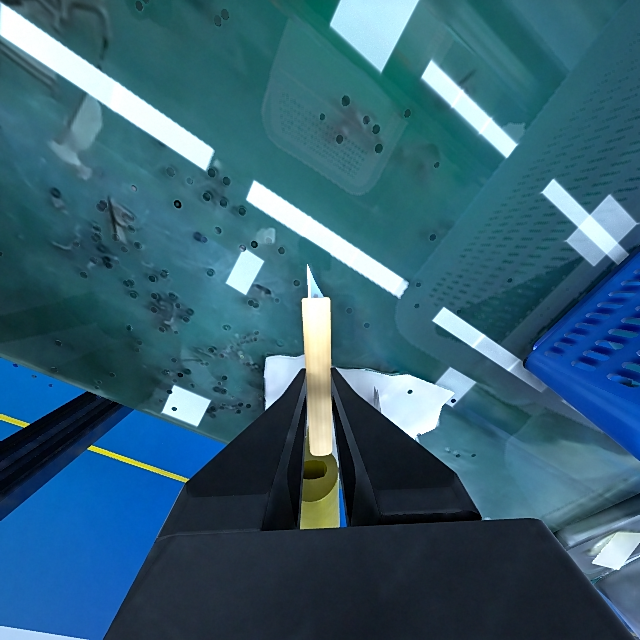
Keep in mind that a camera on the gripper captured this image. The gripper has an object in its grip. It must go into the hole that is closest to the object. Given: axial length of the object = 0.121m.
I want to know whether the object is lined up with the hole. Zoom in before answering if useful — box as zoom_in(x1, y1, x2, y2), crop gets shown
zoom_in(250, 340, 400, 490)
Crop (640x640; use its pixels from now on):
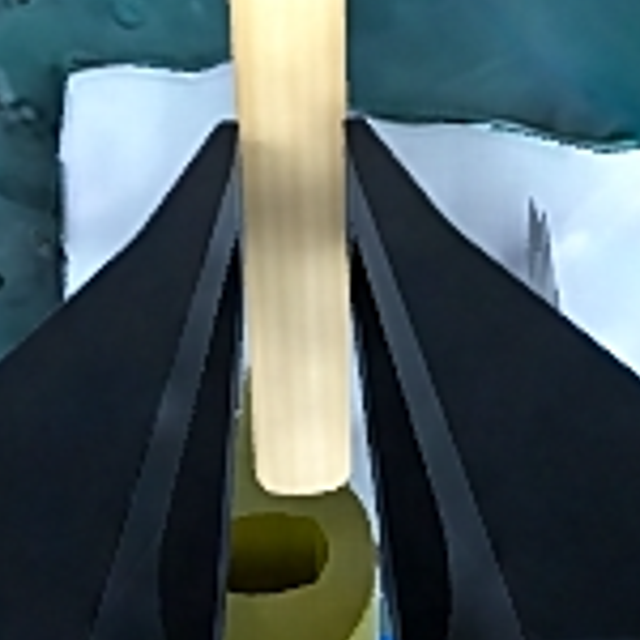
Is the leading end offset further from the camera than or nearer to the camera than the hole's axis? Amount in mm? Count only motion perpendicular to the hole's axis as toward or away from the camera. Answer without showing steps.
further, 2.3 mm
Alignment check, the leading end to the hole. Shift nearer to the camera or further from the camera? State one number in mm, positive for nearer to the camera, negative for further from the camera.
+2.3
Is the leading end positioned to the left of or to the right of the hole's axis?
right
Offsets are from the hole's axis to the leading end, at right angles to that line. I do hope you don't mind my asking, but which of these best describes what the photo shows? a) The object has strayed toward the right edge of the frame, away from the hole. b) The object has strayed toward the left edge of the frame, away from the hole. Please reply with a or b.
a
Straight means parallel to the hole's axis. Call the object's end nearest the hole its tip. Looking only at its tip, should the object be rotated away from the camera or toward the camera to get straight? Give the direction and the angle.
Away from the camera, 4.8°
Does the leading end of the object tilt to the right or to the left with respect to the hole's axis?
left
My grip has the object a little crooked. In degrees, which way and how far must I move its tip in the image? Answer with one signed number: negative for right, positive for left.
-1.6°
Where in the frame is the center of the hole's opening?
(263, 552)
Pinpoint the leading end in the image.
(303, 479)
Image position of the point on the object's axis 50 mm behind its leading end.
(294, 195)
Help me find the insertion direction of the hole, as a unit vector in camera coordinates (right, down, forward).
[0.05, 0.95, 0.32]
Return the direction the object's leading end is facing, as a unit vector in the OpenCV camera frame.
[0.03, 0.97, 0.23]
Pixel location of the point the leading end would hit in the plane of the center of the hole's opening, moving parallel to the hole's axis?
(307, 530)
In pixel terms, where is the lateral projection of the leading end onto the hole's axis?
(258, 500)
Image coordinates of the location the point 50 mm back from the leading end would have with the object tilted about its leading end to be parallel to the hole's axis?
(286, 214)
